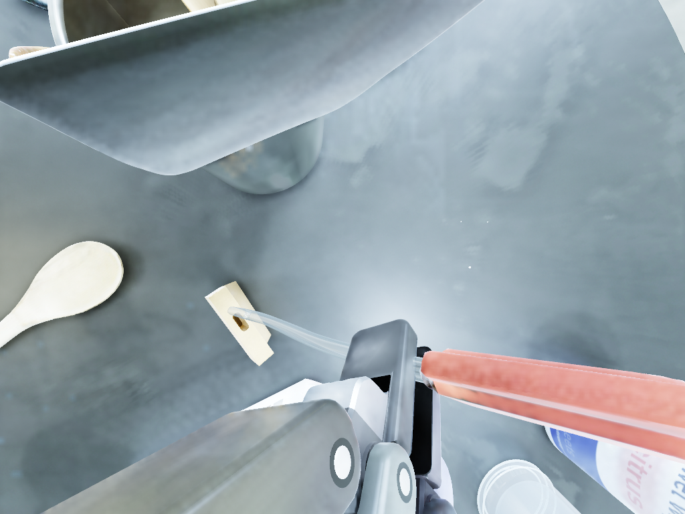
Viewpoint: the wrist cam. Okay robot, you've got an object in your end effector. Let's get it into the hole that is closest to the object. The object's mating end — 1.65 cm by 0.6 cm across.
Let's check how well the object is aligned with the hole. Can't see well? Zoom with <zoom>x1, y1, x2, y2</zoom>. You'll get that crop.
<zoom>190, 270, 290, 370</zoom>
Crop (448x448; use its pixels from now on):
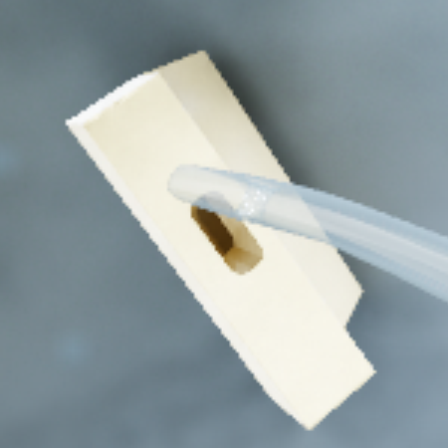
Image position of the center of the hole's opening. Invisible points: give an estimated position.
(227, 232)
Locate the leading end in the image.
(210, 191)
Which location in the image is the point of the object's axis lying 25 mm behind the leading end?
(264, 203)
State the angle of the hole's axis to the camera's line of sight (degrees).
12.0°
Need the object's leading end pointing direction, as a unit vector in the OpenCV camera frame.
[-0.62, 0.08, 0.78]
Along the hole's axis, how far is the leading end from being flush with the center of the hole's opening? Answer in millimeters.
Can't tell exactly from nearly end-on: roughly 4 to 31 mm. A look from the side would help.
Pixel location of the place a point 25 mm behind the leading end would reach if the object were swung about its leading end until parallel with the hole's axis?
(241, 200)
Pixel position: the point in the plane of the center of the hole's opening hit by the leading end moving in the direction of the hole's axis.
(190, 185)
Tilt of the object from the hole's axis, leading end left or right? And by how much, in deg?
Left, 8.2°
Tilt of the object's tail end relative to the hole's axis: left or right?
Right
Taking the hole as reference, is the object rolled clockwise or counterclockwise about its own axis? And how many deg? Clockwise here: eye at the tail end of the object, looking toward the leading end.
Counterclockwise, 32.9°
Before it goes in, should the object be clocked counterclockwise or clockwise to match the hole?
clockwise
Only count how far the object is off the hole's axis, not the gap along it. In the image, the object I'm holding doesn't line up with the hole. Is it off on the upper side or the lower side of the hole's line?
upper
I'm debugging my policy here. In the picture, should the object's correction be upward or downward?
Downward
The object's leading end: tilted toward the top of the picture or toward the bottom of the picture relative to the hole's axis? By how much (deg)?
Up, 1.3°
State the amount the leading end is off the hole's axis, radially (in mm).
11.2 mm
